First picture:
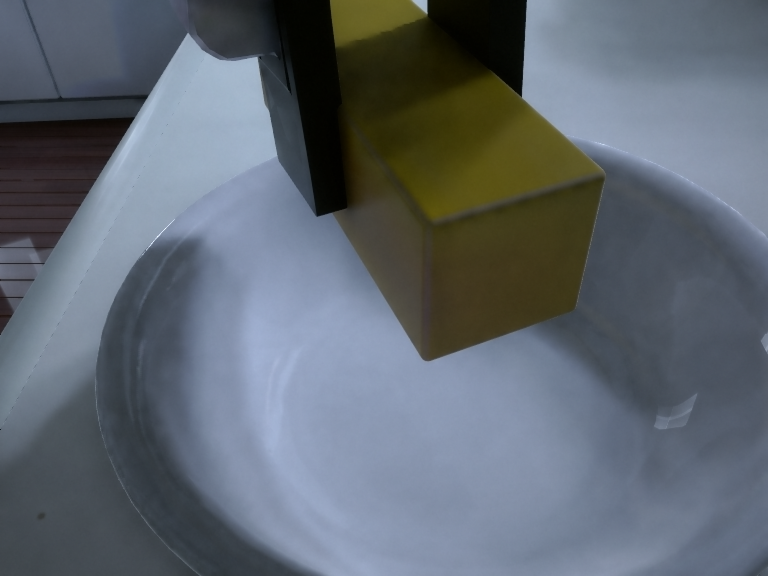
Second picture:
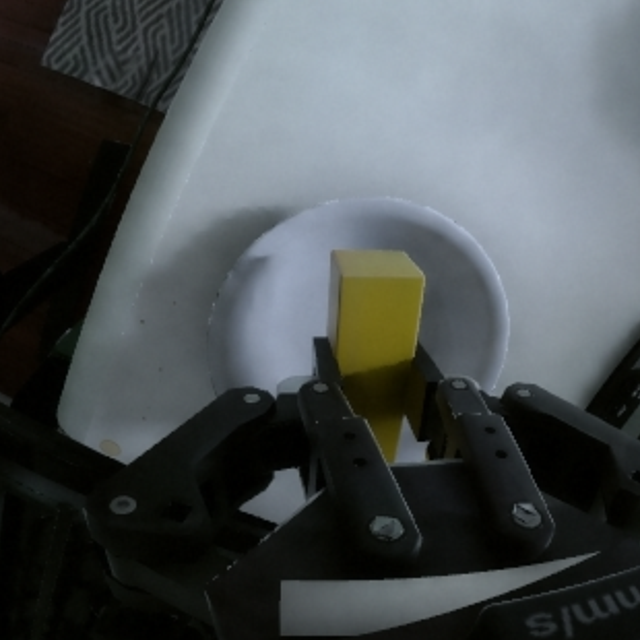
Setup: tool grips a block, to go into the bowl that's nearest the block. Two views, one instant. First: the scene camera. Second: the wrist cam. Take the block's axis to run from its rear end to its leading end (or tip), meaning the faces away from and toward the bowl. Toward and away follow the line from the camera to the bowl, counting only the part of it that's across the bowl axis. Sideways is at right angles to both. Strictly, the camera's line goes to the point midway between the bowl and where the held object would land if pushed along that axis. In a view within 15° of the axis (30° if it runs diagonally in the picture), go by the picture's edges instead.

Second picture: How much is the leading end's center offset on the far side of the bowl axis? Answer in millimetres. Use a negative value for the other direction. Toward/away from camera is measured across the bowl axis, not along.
-13.4
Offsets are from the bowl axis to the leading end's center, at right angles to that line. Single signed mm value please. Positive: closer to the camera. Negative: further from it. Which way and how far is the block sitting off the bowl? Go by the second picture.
13.4
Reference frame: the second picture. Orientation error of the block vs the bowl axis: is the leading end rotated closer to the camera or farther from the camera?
Closer
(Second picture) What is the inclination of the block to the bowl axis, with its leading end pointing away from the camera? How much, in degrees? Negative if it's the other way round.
-3
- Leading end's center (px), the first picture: (394, 191)
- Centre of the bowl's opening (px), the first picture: (453, 294)
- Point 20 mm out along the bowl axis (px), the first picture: (456, 211)
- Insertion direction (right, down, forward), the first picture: [0.04, 0.74, 0.67]
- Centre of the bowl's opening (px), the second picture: (366, 356)
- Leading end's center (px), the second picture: (359, 352)
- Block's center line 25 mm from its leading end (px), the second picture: (371, 387)
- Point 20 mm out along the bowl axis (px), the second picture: (374, 379)
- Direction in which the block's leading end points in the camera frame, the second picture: [0.01, -0.40, 0.92]
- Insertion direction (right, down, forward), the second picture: [0.02, -0.36, 0.93]
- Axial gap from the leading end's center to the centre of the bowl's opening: 19.5 mm
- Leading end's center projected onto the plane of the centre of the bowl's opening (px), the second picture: (352, 332)
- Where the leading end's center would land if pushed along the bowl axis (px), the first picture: (397, 270)
